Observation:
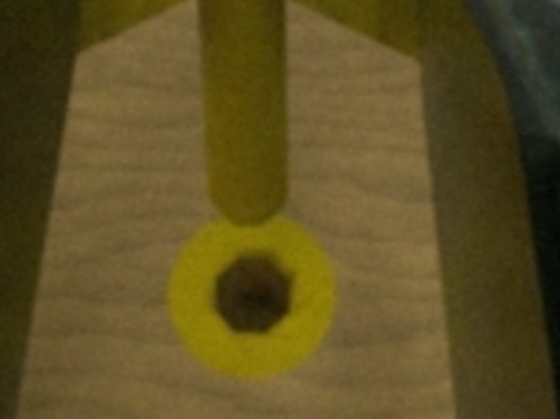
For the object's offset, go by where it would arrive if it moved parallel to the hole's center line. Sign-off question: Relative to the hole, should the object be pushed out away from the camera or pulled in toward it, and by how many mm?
Out away from the camera, 3 mm
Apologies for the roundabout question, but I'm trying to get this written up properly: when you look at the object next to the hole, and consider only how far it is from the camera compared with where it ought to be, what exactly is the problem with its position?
It's too close to the camera
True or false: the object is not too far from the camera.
True
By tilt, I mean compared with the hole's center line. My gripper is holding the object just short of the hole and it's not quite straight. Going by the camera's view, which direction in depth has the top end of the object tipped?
Away from the camera
